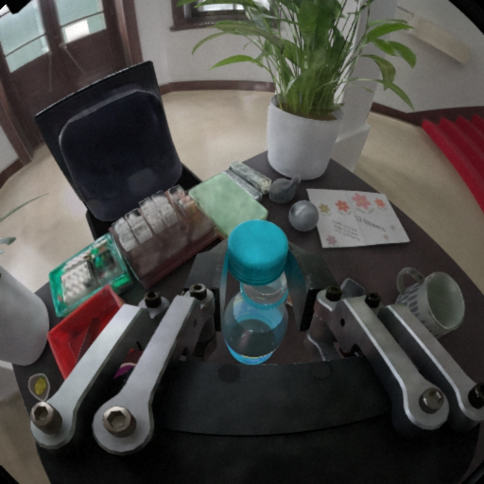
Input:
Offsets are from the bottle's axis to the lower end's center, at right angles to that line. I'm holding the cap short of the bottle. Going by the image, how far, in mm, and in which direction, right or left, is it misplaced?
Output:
7.4 mm, left
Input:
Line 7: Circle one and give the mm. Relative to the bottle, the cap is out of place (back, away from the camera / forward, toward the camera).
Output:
Back, away from the camera, 5.8 mm
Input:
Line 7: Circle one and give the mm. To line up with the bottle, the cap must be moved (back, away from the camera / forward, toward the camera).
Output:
Forward, toward the camera, 5.8 mm
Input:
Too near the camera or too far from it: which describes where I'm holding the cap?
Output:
Too far from it.
